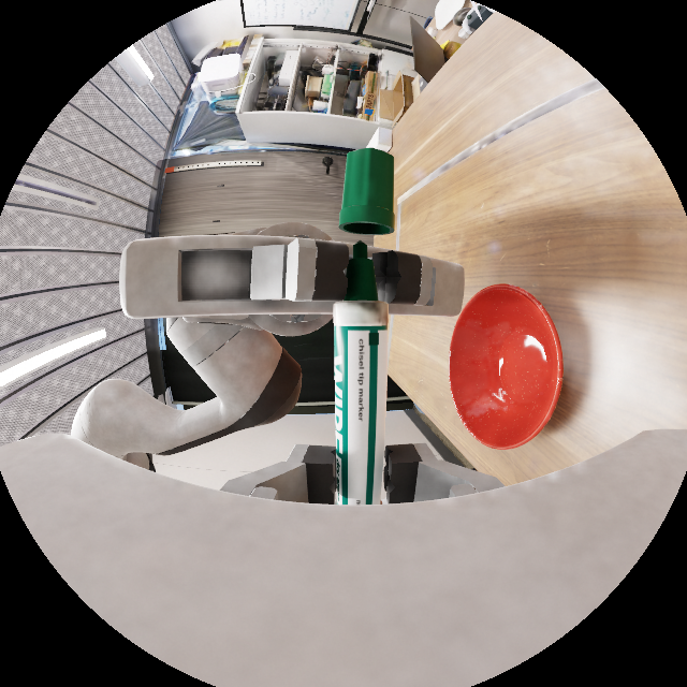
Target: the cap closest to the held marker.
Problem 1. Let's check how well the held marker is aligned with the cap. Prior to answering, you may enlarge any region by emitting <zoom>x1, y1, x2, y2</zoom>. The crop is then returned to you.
<zoom>310, 200, 450, 340</zoom>
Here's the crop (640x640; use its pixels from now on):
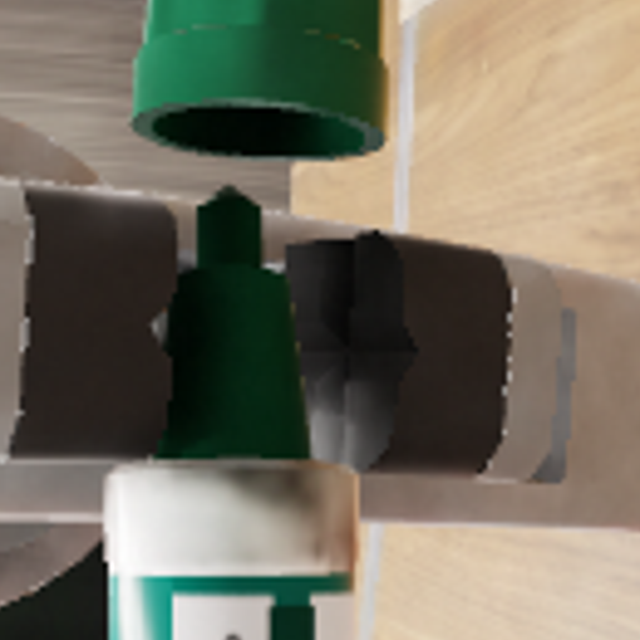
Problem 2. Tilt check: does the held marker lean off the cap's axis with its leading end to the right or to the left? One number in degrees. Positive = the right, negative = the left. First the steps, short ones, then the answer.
Leading end at (228, 183)
20 mm back along its center line: (232, 467)
If it were straight, that would be at (210, 467)
The difference has a component of 22.3 px to the right
At about 14.78 px/mm, that's 22.3 / 14.78 = 1.5 mm
Its rear end leans asin(1.5 / 20) = 4° that way, so its leading end points to the left
Answer: -4
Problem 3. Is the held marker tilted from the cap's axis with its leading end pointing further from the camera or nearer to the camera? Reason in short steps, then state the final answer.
If it were straight, the held marker would be seen about 78° from end-on
It's seen about 72° from end-on
Its rear end leans 78 - 72 = 6° nearer to the camera, so its leading end points further from the camera
Answer: Further
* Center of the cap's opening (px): (258, 133)
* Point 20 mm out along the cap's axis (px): (241, 415)
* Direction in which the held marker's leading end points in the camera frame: [-0.01, -1.00, -0.09]
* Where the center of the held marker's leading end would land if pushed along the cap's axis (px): (231, 131)
